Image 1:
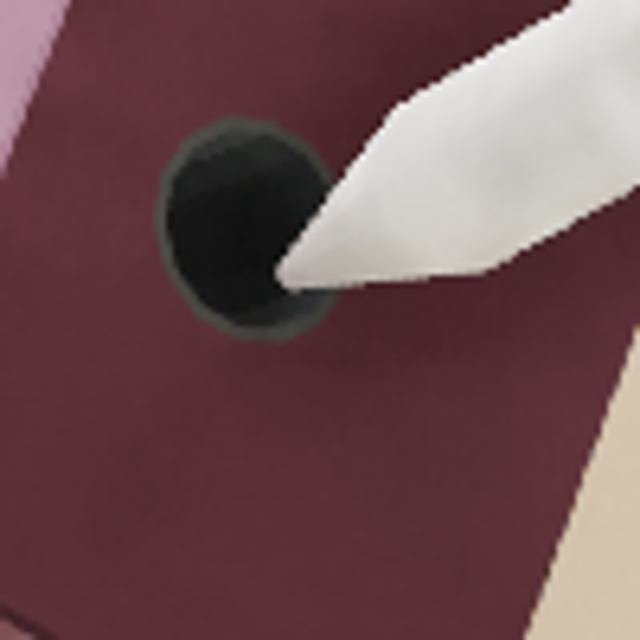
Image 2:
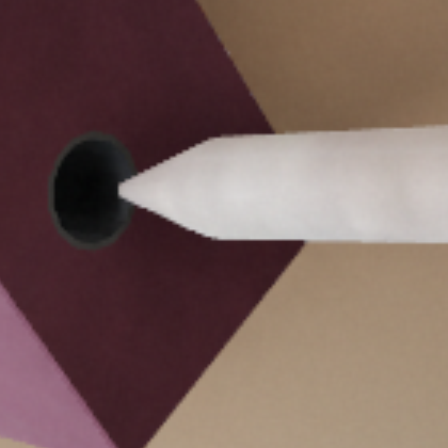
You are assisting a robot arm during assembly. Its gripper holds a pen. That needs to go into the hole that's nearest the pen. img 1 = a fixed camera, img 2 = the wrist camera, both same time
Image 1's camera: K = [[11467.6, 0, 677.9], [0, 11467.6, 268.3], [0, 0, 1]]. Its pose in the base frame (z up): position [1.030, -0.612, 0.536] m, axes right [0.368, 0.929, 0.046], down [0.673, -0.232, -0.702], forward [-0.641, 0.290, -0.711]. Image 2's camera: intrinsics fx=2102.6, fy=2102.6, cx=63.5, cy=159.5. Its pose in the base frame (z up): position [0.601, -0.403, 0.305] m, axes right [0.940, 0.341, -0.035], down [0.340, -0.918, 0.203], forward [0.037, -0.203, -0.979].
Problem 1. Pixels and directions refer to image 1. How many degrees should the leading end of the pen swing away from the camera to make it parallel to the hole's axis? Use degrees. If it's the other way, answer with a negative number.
+5
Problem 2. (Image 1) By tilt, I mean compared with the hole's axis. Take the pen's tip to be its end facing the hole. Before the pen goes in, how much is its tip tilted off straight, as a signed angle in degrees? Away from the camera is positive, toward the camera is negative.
-5°
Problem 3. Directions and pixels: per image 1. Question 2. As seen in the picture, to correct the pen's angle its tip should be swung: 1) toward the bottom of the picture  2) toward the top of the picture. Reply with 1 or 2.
2
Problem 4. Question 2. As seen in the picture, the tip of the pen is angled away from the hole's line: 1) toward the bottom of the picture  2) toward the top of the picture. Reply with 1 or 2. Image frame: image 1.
1
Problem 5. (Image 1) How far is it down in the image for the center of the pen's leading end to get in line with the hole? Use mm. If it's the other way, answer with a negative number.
-3.1
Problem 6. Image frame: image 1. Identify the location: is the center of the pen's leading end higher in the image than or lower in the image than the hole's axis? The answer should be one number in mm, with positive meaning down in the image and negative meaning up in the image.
+3.1
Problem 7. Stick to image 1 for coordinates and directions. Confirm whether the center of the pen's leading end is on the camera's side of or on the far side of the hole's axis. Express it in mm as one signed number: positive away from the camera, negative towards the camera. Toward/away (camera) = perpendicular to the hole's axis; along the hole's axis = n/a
+0.2
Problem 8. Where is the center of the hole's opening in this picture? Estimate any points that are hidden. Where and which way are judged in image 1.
(254, 229)
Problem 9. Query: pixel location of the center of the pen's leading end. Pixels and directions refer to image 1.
(284, 278)
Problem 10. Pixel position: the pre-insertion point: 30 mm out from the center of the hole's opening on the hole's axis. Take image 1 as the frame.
(543, 120)
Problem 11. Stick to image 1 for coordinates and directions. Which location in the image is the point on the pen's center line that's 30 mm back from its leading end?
(590, 104)
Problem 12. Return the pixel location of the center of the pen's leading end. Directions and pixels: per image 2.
(121, 190)
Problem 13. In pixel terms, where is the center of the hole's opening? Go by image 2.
(93, 191)
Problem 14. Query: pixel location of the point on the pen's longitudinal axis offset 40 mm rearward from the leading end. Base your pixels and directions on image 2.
(377, 185)
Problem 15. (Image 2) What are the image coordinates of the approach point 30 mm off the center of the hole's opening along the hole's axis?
(298, 215)
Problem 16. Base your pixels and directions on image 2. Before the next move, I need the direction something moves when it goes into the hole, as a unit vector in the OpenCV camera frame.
[-0.64, -0.07, 0.77]
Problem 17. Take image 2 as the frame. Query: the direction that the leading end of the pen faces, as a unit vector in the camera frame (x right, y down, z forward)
[-0.56, 0.02, 0.83]
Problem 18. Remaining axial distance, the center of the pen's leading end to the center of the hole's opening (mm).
0.9 mm
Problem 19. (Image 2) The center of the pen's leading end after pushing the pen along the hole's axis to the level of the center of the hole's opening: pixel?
(115, 189)
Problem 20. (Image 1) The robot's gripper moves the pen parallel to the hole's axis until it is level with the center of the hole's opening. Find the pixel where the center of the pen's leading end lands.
(276, 281)
